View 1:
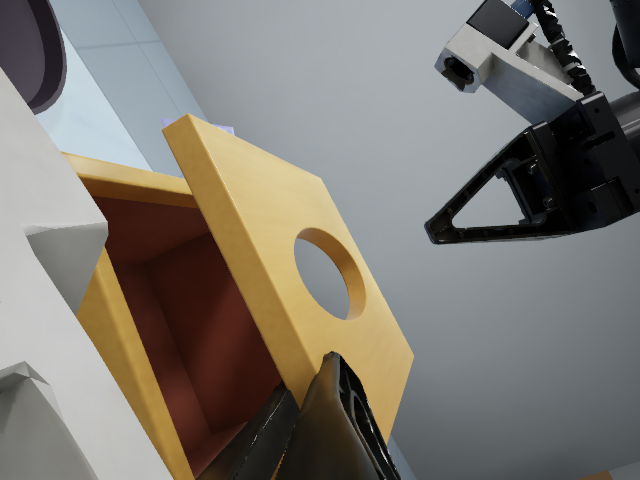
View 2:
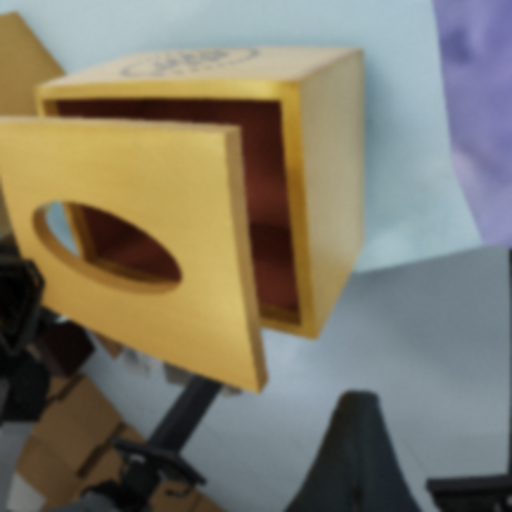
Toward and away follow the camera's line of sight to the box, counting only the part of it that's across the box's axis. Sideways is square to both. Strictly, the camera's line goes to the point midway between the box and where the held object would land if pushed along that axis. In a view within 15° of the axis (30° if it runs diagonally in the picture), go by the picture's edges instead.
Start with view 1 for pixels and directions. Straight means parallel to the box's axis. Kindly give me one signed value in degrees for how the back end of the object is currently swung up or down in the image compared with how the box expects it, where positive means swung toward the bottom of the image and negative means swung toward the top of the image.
-4°
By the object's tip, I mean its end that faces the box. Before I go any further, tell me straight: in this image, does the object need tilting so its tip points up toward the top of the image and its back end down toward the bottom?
Yes
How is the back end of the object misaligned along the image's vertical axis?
Tilted up
